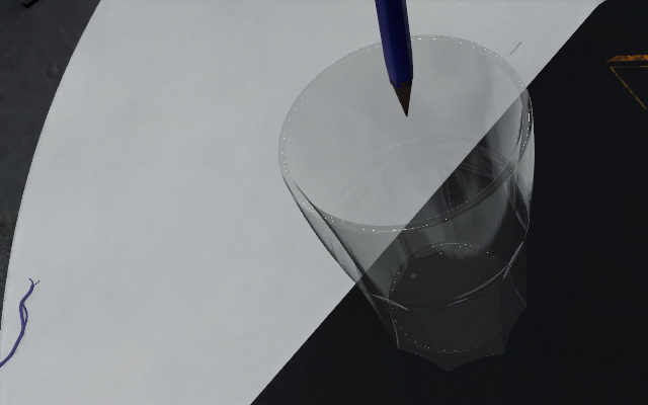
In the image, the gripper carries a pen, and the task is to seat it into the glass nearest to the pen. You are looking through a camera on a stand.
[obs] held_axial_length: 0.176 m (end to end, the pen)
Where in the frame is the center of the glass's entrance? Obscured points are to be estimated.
[399, 123]
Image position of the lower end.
[406, 116]
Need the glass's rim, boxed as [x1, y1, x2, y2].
[284, 38, 522, 224]
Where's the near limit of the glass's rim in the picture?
[426, 218]
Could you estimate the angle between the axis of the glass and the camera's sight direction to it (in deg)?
43°
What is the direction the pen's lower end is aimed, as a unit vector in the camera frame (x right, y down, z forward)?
[0.19, 0.61, 0.77]
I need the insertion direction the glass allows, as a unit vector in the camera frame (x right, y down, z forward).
[0.28, 0.57, 0.77]
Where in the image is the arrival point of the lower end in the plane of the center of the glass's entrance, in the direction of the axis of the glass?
[408, 120]
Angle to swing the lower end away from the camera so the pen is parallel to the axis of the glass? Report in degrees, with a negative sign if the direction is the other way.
+1
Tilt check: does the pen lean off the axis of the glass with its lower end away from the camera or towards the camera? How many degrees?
towards, 1°
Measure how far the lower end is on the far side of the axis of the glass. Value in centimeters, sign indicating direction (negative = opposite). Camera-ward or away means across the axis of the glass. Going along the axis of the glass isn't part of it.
+0.02
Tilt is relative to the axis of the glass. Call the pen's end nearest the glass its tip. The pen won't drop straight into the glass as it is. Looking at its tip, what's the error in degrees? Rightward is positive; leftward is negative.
-5°
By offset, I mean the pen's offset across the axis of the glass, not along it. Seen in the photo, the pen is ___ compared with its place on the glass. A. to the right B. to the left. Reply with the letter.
A
